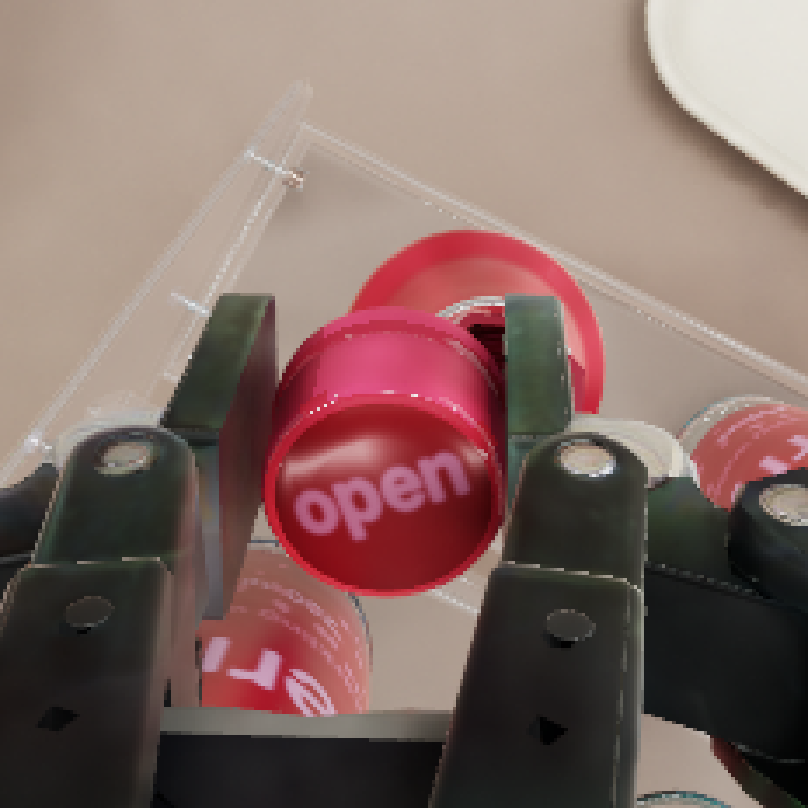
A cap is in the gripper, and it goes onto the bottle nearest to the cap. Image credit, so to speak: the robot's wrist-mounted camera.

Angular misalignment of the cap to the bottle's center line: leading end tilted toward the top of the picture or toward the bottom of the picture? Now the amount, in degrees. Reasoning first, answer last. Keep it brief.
Leading end at (392, 413)
10 mm back along its center line: (387, 460)
If it were straight, that would be at (392, 422)
The difference has a component of 38.9 px toward the bottom of the picture
At about 8.86 px/mm, that's 38.9 / 8.86 = 4.4 mm
Its back end leans asin(4.4 / 10) = 26° that way, so its leading end points toward the top of the picture
Final answer: Up, 26 deg

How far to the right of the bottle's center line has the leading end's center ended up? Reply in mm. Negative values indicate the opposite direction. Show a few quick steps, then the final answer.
Leading end at (392, 413), bottle at (498, 400)
Gap along the axis ≈ 9.9 mm
Pushed straight on, it lands at (392, 404)
Its miss has a component of 106.1 px left
Scale that way ≈ 7.57 px/mm
Offset = 106.1 / 7.57 = 14.0 mm
Final answer: -14.0
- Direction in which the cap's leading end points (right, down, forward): [0.01, -0.30, 0.95]
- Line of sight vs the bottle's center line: 7 deg
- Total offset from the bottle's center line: 14.0 mm
